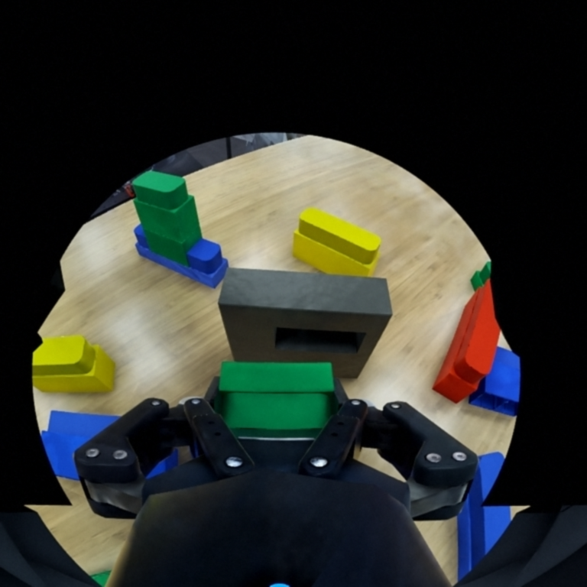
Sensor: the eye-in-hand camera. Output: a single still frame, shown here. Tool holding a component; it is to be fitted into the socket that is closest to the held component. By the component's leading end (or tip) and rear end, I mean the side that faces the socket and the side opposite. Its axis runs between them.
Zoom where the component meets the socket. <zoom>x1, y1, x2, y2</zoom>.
<zoom>100, 200, 420, 520</zoom>
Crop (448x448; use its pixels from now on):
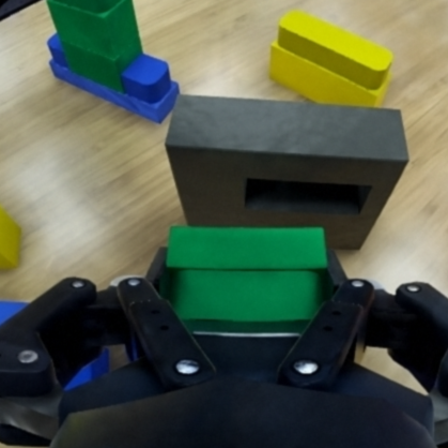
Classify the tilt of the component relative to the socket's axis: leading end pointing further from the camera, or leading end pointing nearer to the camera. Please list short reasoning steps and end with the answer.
Leading end at x=246, y=246
30 mm back along its center line: x=246, y=310
If it were straight, that would be at x=241, y=312
The difference has a component of 2.0 px nearer to the camera
At about 0.61 px/mm, that's 2.0 / 0.61 = 3.3 mm
Its rear end leans asin(3.3 / 30) = 6° that way, so its leading end points further from the camera
Answer: further
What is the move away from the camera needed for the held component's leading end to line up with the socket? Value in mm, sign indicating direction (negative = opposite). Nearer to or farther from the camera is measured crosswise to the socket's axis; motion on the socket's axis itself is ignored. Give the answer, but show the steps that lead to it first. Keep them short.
Leading end at x=246, y=246, socket at x=305, y=198
Gap along the axis ≈ 36.3 mm
Pushed straight in, it lands at x=253, y=176
Its miss has a component of 19.5 px nearer to the camera
Scale that way ≈ 1.03 px/mm
Offset = 19.5 / 1.03 = 18.9 mm
Answer: 18.9
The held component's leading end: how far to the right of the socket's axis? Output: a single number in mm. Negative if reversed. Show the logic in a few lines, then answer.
Leading end at x=246, y=246, socket at x=305, y=198
Gap along the axis ≈ 36.3 mm
Pushed straight in, it lands at x=253, y=176
Its miss has a component of 53.4 px to the left
Scale that way ≈ 2.01 px/mm
Offset = 53.4 / 2.01 = 26.6 mm
Answer: -26.6
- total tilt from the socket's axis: 8°
